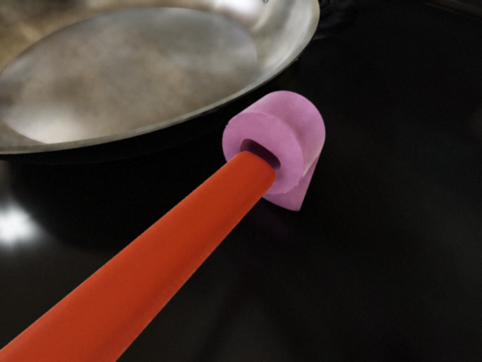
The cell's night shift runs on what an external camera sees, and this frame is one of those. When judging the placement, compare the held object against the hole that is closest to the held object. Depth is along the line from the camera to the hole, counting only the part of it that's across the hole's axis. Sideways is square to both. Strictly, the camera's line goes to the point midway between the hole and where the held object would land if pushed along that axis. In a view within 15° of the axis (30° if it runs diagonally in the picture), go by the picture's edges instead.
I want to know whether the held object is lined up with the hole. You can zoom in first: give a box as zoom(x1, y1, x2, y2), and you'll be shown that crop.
zoom(130, 100, 320, 290)
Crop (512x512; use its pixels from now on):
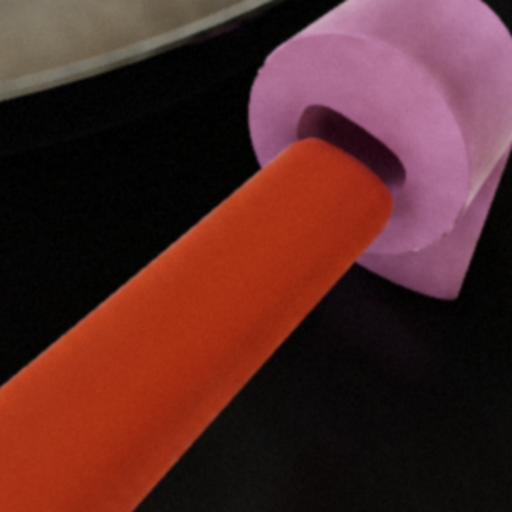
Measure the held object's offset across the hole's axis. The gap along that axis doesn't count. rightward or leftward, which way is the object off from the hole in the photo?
rightward
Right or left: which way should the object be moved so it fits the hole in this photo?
left
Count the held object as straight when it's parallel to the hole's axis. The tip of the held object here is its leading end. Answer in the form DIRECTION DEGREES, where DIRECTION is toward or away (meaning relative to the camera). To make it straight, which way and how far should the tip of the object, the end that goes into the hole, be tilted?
toward 4
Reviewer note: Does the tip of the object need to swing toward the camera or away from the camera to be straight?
The tip needs to swing 4° toward the camera.
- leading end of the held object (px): [353, 171]
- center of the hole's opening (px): [349, 153]
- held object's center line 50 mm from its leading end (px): [87, 429]
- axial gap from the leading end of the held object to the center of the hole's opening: 2.8 mm
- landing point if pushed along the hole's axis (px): [362, 161]
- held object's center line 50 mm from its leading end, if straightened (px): [87, 451]
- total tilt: 5°
